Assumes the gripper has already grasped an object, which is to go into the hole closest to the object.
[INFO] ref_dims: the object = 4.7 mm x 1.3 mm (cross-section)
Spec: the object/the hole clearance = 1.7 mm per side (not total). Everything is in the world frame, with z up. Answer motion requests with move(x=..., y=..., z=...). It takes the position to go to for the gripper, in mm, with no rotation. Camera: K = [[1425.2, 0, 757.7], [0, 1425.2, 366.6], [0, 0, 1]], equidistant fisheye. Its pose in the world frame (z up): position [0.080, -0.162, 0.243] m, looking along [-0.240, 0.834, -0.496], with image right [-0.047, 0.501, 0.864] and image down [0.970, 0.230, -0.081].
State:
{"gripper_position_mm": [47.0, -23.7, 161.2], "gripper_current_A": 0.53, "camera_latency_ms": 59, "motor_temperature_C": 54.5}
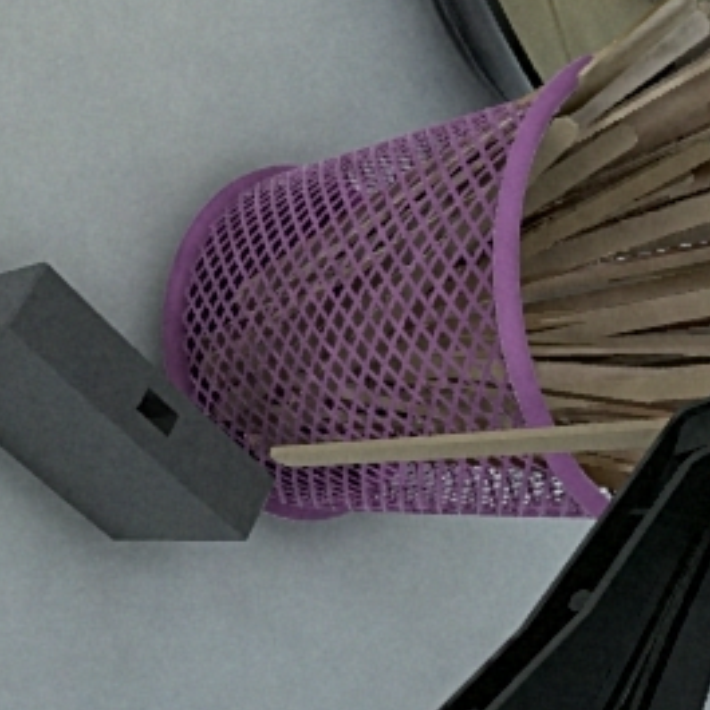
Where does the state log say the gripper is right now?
[47.0, -23.7, 161.2]
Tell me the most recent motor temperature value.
54.5 C
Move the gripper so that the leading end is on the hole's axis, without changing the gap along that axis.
move(x=39.9, y=-31.8, z=161.2)
